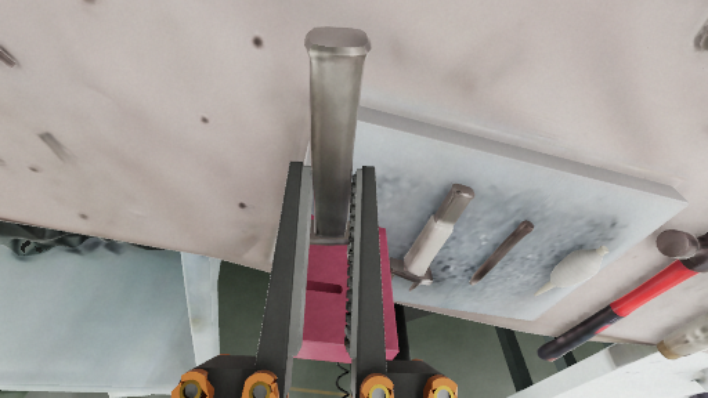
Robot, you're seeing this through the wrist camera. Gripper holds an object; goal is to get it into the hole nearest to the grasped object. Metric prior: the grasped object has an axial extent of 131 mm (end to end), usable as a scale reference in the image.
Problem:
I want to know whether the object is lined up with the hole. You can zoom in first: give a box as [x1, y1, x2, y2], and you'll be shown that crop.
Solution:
[200, 110, 480, 390]
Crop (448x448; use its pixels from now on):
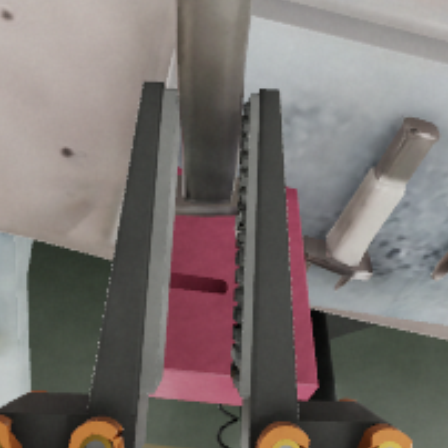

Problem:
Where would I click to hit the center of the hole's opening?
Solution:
[192, 283]

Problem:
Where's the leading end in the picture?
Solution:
[202, 238]

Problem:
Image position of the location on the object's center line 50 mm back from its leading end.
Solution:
[204, 158]

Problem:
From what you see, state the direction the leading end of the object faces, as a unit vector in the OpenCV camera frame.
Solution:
[-0.07, 0.58, 0.81]

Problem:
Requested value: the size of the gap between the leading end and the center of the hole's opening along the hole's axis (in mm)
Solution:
43.9 mm

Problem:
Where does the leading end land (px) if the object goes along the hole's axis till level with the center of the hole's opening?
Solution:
[178, 301]

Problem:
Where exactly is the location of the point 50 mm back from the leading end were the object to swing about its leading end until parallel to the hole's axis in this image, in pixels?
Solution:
[241, 138]

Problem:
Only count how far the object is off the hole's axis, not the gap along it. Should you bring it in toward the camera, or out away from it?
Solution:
Out away from it

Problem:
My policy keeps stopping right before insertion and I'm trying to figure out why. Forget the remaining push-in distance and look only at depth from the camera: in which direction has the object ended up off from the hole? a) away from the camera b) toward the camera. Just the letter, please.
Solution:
b

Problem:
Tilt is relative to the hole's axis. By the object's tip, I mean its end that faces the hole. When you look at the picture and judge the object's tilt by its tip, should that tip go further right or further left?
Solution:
The tip should go further left.

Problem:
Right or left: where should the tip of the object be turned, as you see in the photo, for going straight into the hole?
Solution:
left

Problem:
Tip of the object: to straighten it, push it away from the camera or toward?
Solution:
Toward
